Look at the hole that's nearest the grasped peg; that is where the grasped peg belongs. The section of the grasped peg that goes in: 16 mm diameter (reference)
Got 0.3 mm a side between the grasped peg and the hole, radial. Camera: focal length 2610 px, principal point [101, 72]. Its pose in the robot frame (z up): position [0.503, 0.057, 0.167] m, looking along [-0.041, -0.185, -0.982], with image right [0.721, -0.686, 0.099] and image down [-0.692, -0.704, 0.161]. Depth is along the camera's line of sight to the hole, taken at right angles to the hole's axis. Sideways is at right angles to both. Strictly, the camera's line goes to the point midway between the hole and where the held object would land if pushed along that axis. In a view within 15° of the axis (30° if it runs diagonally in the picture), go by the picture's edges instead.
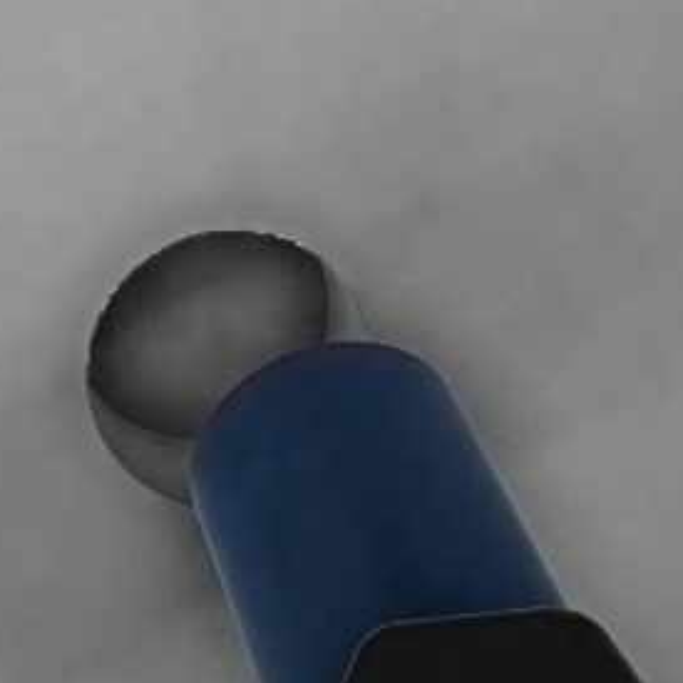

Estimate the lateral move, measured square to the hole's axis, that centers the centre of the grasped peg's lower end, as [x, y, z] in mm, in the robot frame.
[-1.1, 5.1, 0.0]
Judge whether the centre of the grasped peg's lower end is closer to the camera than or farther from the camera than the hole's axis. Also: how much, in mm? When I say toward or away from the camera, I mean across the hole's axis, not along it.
Farther, 5 mm
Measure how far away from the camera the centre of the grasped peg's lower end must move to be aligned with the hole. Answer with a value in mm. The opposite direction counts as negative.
-5
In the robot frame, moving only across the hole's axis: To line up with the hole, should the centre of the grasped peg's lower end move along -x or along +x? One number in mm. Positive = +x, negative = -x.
-1
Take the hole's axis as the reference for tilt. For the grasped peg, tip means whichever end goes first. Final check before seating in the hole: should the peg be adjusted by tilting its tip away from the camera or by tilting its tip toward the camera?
It should be adjusted by tilting its tip 20° away from the camera.
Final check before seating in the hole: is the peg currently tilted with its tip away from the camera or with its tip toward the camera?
It is tilted with its tip 20° toward the camera.
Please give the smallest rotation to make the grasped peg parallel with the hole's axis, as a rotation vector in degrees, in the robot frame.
[-18, 9, 0]
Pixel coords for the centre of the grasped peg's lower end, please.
[325, 453]
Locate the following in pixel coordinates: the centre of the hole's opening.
[230, 371]
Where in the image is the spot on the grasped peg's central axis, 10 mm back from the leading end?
[375, 567]
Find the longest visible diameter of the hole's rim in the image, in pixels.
286 px
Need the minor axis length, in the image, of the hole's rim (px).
272 px
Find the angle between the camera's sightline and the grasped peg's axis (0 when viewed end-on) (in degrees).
41 degrees
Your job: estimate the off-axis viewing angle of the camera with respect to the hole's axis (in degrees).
18 degrees
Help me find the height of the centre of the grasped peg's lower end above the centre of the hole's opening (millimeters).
7 mm
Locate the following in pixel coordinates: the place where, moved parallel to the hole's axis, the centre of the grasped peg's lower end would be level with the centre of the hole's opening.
[303, 417]
